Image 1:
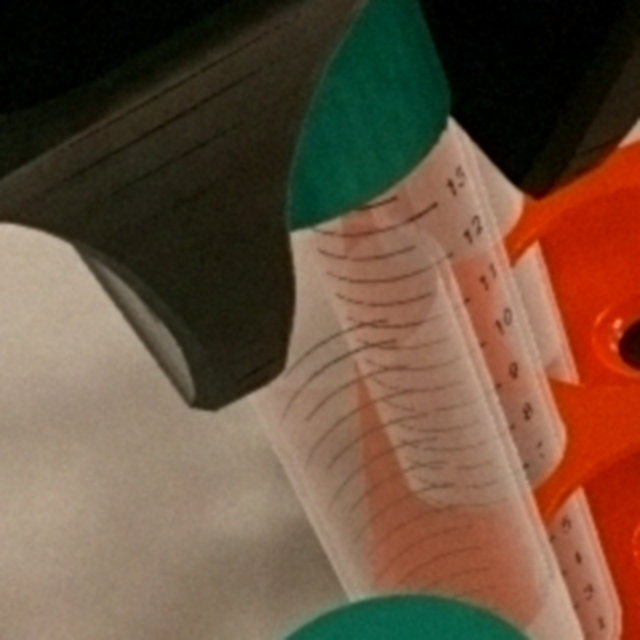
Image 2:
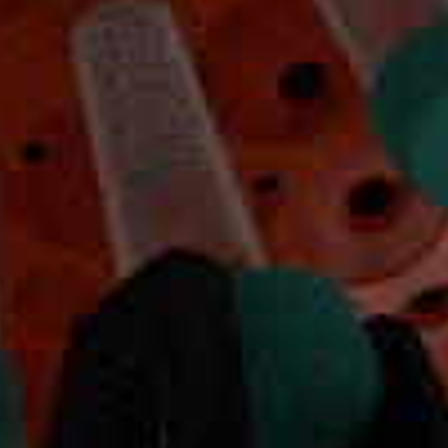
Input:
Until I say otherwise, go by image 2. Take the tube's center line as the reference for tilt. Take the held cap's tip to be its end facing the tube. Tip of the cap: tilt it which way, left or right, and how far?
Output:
5.3° to the right
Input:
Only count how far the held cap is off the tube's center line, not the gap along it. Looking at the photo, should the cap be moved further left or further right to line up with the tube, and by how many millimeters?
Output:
Further left, 5 mm
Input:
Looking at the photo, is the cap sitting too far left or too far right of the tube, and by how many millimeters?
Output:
Too far right, 5 mm
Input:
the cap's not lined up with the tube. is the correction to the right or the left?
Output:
to the left
